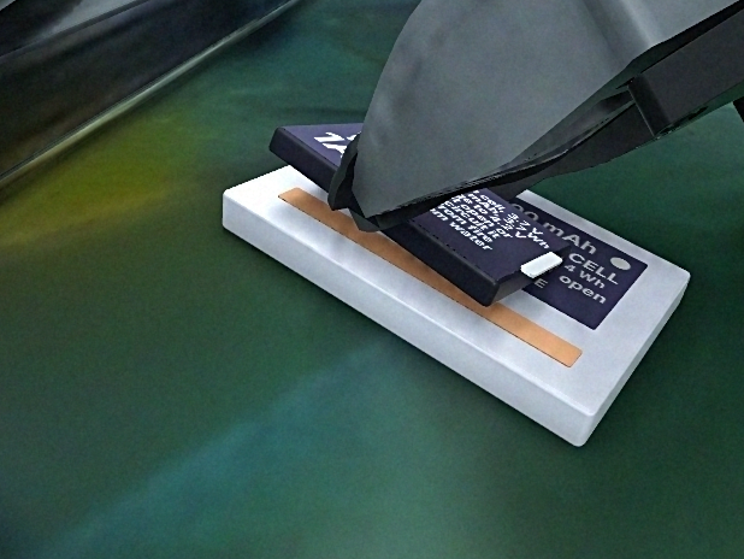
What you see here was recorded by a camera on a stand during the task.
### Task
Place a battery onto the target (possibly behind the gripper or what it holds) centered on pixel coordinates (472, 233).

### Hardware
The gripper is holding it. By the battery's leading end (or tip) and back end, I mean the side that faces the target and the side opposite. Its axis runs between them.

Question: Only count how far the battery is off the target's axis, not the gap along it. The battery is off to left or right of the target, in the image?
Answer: Left
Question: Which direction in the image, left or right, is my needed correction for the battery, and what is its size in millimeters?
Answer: Right, 10.3 mm
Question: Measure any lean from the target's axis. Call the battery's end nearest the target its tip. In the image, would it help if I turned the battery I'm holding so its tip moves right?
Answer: Yes
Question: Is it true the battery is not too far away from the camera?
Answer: Yes
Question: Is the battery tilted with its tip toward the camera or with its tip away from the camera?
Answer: It's tilted 10° with its tip toward the camera.
